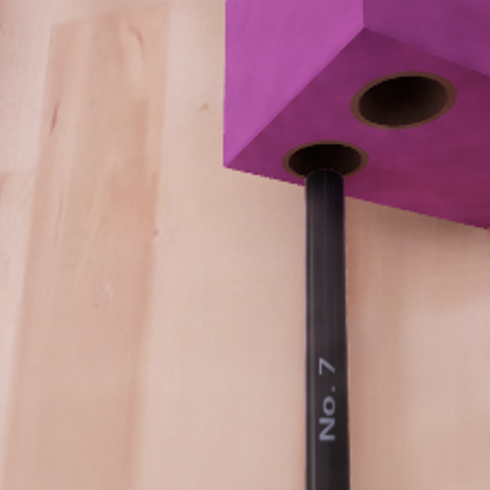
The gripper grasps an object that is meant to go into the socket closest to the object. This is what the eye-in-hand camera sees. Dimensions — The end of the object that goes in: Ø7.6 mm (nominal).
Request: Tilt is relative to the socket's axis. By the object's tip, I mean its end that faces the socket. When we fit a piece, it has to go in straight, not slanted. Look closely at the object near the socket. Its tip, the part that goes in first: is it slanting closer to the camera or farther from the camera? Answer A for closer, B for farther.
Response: A
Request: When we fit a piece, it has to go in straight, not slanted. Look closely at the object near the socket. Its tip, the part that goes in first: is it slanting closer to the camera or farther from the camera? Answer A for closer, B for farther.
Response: A
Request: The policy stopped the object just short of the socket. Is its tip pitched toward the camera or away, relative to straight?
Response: Its tip is pitched toward the camera.
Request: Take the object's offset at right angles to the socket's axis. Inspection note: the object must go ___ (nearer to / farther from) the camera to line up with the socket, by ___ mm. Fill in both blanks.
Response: Nearer to, 3.2 mm
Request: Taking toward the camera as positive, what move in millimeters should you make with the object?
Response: 3.2 mm
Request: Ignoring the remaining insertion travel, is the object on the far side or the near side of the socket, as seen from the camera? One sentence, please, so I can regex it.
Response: It is on the far side.
